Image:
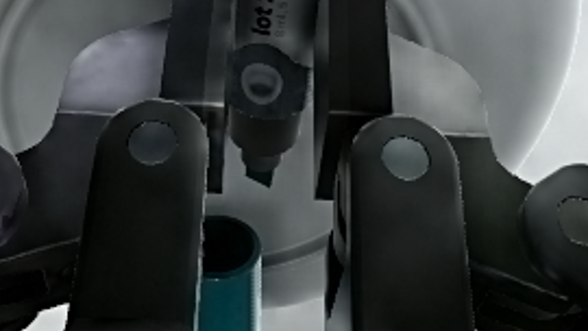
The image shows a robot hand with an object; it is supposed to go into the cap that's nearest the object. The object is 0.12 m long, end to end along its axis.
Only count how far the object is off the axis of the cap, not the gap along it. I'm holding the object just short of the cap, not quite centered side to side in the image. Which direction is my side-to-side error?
Rightward.
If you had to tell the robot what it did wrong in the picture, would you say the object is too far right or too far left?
I'd say it's too far right.
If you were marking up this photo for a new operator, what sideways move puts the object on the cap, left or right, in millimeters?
Left, 7.5 mm
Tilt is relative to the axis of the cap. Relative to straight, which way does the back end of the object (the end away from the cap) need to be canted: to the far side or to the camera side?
Far side
